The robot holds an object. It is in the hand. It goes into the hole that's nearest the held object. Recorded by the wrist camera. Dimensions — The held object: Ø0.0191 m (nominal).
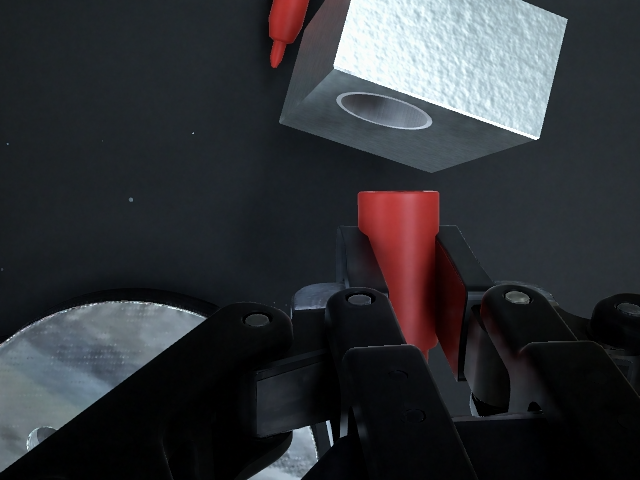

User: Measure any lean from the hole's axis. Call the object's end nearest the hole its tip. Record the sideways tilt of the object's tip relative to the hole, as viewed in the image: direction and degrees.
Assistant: Left, 14.8°
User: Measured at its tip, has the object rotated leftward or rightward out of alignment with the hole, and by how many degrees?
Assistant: Leftward, 14.8°
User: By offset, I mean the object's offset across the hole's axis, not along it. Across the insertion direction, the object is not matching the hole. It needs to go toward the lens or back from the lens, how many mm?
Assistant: Back from the lens, 14.8 mm.
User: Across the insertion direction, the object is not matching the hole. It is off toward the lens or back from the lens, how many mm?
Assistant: Toward the lens, 14.8 mm.
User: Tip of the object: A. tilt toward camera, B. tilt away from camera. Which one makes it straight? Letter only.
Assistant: B
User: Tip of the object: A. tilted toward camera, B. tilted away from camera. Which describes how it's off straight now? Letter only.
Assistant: A
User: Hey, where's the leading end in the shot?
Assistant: (398, 191)
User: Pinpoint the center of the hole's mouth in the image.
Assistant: (383, 111)
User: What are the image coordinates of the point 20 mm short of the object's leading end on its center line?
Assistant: (398, 275)
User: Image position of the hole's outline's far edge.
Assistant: (381, 123)
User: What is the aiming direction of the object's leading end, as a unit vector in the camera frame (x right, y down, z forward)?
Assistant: [-0.01, -1.00, -0.09]
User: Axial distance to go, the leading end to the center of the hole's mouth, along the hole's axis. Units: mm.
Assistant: 22.5 mm
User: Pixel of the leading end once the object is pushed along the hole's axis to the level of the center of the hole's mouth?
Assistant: (421, 101)
